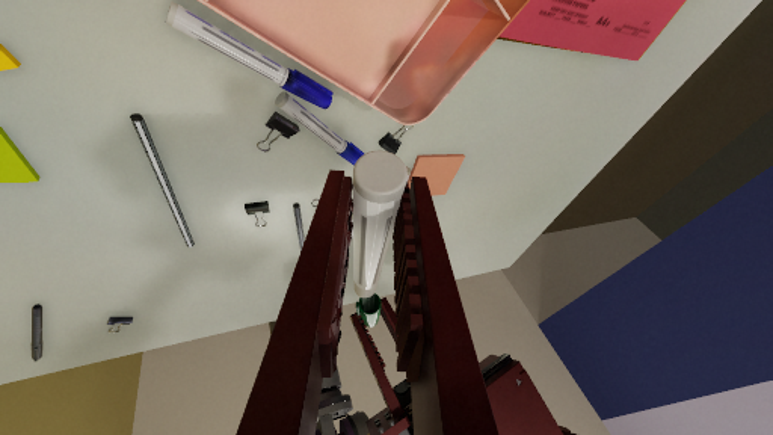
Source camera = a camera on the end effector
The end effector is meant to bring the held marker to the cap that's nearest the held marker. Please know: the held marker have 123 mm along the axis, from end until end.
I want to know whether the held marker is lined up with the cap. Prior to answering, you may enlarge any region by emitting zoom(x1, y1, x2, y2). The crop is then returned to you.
zoom(260, 190, 420, 350)
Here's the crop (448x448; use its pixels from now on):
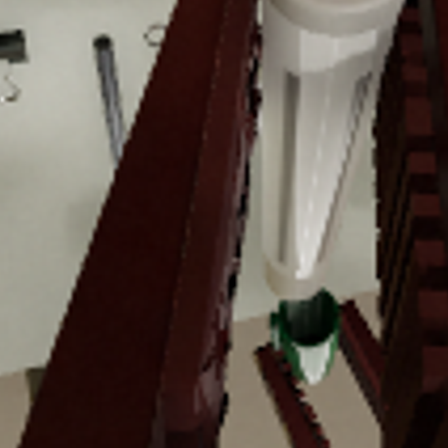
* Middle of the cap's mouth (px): (308, 315)
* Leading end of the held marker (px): (295, 271)
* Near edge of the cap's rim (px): (310, 344)
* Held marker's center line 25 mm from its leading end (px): (299, 241)
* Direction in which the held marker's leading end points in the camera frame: [-0.10, 0.44, 0.89]
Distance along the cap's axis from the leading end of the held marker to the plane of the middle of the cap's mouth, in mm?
Unclear from this far: about 19 to 42 mm. A closer look would settle it.
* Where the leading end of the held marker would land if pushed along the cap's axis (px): (298, 313)
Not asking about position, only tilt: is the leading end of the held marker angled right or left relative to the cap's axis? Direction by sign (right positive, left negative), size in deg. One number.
-3
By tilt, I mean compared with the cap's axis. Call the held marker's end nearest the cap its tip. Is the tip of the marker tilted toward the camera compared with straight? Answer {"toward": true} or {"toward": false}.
{"toward": false}
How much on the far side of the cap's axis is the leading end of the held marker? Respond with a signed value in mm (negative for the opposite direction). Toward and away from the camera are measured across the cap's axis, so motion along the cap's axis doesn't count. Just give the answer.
0.5
